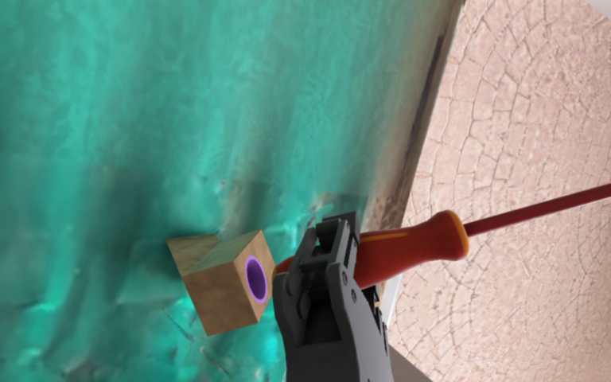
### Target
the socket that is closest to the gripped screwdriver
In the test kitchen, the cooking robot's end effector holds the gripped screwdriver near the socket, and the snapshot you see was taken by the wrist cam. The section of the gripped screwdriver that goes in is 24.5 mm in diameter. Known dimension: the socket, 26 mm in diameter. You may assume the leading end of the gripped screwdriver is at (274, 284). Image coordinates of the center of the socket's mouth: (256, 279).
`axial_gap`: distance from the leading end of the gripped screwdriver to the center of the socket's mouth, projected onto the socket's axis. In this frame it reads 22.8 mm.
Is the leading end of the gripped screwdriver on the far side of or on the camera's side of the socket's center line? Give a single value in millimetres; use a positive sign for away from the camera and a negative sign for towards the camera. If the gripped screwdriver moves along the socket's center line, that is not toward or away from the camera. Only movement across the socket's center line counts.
-31
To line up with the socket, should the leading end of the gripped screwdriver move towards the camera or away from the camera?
Away
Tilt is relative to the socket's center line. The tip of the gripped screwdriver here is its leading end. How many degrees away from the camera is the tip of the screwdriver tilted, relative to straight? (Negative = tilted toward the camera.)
-2°
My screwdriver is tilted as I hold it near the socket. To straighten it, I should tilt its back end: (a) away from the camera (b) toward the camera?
b
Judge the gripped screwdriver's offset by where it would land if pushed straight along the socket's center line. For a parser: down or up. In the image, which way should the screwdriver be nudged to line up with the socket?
up
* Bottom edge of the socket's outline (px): (261, 299)
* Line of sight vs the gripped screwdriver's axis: 71°
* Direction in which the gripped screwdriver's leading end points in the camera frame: [-0.93, 0.31, 0.18]
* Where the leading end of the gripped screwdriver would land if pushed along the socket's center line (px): (237, 295)
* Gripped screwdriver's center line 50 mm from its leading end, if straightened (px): (363, 259)
